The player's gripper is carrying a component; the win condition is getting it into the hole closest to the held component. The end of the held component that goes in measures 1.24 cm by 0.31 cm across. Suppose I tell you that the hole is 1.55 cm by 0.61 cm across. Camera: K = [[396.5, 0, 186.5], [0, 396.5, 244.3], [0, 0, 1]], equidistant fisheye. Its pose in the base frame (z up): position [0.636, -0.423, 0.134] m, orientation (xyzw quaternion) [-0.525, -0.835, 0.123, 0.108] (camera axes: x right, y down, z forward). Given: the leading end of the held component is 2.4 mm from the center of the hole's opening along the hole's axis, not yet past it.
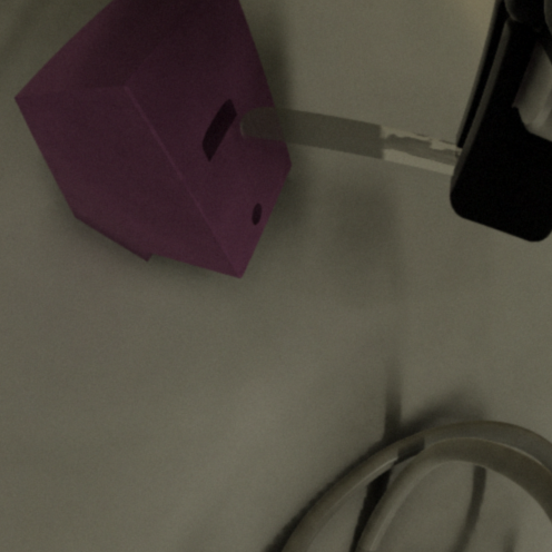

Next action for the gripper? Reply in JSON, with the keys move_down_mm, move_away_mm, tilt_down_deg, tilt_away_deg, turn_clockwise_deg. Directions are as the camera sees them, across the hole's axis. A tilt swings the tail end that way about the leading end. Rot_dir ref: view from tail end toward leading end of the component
{"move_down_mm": 1.9, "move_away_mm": -6.2, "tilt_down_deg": -5, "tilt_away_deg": -4, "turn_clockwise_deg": -9}
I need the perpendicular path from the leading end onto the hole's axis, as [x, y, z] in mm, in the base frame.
[5.6, -1.6, 2.8]
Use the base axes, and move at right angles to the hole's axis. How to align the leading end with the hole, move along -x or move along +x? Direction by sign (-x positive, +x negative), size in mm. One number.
-6
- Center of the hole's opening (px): [219, 127]
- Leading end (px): [243, 120]
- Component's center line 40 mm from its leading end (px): [421, 158]
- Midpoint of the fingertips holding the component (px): [495, 190]
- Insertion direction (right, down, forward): [-0.81, -0.21, 0.54]
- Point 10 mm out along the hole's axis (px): [261, 130]
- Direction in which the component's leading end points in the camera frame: [-0.84, -0.28, 0.46]
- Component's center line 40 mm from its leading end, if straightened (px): [424, 140]
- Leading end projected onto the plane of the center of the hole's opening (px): [233, 119]
